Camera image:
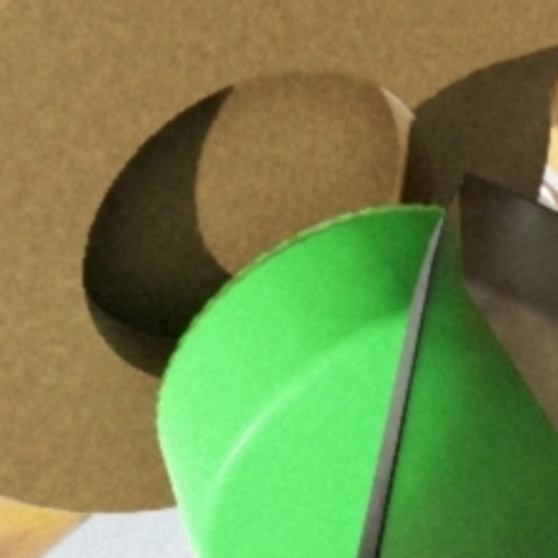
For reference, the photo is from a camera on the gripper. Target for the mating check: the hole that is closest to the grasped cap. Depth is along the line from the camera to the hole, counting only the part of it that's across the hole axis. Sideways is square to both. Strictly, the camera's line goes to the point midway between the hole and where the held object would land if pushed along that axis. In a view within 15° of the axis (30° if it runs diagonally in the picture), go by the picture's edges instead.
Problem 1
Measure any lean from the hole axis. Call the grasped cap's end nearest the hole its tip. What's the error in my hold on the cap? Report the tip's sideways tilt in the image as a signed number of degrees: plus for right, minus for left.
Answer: 5.4°
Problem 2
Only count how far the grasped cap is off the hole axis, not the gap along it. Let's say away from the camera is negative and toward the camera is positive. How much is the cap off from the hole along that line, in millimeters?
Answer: -5.2 mm
